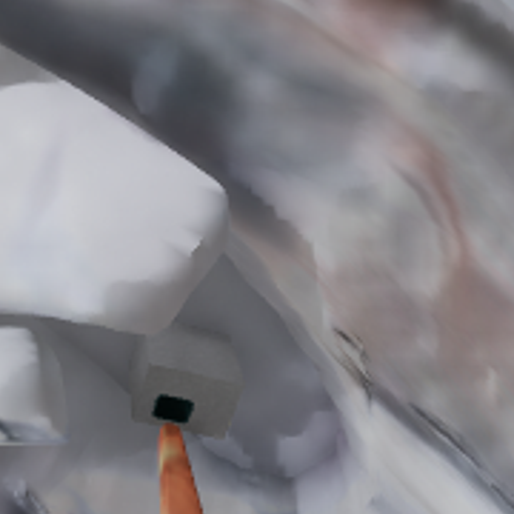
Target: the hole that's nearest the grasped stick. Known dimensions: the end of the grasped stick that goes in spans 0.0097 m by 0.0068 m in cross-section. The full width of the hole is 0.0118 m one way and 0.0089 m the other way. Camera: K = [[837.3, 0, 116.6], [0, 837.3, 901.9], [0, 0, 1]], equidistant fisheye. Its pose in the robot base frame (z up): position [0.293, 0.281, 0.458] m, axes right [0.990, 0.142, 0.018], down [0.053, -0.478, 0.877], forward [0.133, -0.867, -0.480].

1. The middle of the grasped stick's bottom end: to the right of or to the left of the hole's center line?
Left
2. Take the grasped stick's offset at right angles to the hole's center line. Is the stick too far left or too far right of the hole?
left
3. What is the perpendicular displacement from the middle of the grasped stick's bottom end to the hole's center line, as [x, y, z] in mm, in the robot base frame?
[2.3, 0.5, 0.0]
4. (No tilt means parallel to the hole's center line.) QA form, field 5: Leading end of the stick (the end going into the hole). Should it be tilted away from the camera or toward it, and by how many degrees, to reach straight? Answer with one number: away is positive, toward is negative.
7.2°
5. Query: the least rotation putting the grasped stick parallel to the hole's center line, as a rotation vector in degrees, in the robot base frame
[-7, -2, 0]
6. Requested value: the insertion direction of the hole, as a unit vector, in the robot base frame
[0.00, 0.00, -1.00]
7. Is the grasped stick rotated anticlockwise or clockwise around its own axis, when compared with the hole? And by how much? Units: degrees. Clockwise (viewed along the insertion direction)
Unclear from this view: somewhere between 8.0° clockwise and 21.0° anticlockwise. I'd look again from closer, or from another side.
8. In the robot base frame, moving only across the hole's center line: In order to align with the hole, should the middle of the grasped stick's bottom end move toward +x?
Yes
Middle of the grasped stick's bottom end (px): (168, 429)
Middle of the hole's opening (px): (173, 409)
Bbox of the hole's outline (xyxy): [153, 394, 193, 423]
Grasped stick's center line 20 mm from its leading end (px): (174, 465)
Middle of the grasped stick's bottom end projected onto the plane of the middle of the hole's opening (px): (166, 409)
